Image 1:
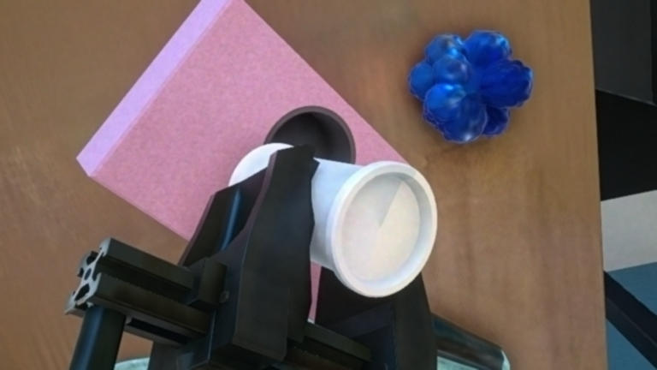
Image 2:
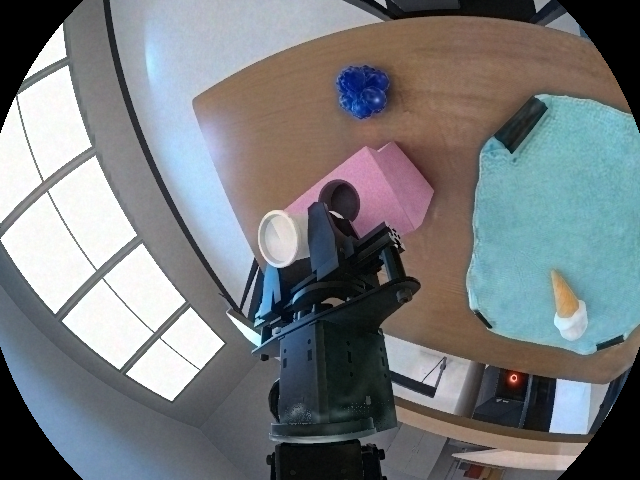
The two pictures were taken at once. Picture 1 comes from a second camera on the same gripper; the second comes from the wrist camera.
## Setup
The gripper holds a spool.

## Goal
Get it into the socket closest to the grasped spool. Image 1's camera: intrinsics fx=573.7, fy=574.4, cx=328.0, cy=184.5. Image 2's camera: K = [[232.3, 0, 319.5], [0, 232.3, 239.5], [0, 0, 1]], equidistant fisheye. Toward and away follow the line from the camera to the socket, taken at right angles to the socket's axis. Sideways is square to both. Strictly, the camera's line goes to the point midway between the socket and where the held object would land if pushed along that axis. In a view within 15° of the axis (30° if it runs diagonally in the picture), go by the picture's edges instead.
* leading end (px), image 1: (274, 195)
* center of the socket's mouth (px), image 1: (310, 160)
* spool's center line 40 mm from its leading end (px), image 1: (361, 222)
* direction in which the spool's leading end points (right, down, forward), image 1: [-0.57, -0.14, 0.81]
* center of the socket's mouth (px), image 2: (338, 203)
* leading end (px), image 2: (329, 233)
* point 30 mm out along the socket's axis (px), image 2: (313, 206)
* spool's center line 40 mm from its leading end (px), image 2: (288, 237)
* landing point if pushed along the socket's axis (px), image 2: (338, 230)
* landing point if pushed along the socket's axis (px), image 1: (256, 185)

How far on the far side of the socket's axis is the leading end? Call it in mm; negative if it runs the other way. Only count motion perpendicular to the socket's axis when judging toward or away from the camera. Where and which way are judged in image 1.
-13.2

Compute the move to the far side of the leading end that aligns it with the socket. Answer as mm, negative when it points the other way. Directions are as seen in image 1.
+13.2

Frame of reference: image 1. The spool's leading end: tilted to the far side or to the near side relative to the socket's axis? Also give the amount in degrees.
near side, 3°

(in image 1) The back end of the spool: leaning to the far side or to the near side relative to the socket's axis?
far side

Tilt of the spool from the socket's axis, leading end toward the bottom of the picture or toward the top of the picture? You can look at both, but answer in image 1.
down

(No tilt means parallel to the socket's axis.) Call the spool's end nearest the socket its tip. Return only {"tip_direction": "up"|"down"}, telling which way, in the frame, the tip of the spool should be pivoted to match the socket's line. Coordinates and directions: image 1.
{"tip_direction": "up"}

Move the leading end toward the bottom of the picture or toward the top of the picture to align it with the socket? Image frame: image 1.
up

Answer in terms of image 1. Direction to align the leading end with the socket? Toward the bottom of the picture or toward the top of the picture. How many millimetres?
up, 13.9 mm

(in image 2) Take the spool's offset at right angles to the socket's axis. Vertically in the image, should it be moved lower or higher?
Higher

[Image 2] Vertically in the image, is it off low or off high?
Low
